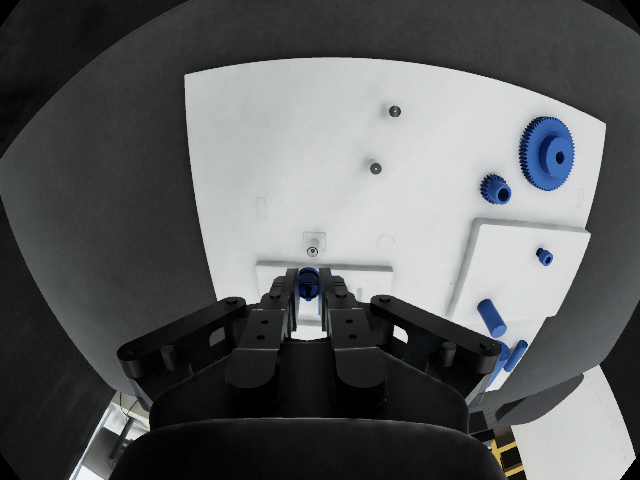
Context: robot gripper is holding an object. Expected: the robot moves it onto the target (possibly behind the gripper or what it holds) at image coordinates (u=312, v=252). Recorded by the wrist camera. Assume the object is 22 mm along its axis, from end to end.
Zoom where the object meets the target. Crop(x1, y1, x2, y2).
crop(260, 220, 360, 320)
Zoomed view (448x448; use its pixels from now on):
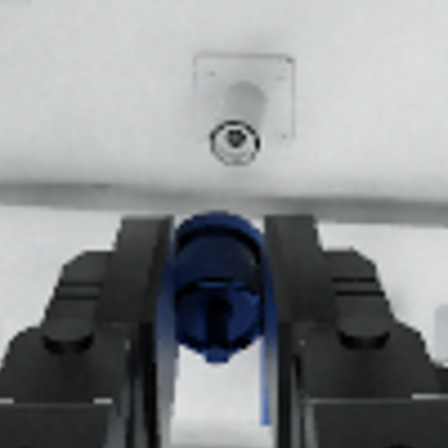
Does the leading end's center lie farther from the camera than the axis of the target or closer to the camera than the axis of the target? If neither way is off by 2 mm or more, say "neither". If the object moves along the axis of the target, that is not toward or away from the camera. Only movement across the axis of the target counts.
closer
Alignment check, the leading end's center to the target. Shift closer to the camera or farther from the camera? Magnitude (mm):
3 mm farther
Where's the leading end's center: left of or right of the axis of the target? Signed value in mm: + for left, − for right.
-1
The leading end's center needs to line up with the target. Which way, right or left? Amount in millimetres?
1 mm left
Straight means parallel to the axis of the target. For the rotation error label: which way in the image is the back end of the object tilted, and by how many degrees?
Right, 7°
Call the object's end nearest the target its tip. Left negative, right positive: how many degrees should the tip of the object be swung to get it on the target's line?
7°
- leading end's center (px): [216, 252]
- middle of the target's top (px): [234, 144]
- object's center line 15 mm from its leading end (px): [215, 320]
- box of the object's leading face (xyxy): [165, 209, 267, 292]
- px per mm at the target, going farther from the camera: 5.2
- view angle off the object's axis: 36°
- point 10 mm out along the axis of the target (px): [227, 175]
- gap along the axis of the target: 36 mm
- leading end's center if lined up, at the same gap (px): [205, 268]
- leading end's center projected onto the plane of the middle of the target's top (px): [243, 130]
